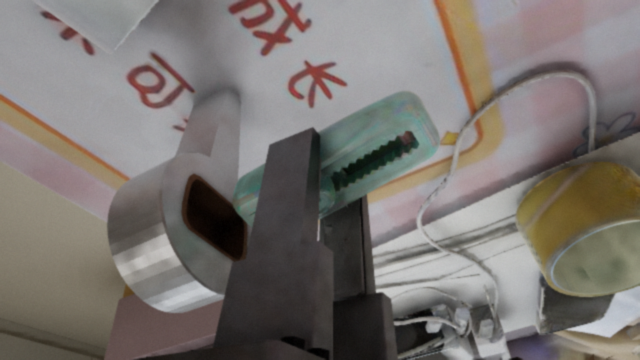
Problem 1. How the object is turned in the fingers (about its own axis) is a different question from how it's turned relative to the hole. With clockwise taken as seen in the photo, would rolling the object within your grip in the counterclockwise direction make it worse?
No
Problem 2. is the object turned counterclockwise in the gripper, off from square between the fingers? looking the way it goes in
no
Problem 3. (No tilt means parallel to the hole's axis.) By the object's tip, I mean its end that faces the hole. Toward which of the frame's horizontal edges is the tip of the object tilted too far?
Toward the bottom edge
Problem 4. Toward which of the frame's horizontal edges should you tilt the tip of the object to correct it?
Toward the top edge
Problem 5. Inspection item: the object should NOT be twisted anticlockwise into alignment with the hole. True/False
False
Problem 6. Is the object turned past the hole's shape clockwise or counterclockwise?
clockwise
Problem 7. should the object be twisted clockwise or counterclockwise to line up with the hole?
counterclockwise
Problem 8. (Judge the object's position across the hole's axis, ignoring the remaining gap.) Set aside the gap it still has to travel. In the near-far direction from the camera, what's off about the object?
It's too far from the camera.
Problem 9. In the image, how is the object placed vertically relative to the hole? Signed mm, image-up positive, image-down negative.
-2.3 mm
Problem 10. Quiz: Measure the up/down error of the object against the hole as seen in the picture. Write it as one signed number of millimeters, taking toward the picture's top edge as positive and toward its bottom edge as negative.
-2.3 mm
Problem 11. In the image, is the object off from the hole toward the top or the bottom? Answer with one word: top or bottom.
bottom
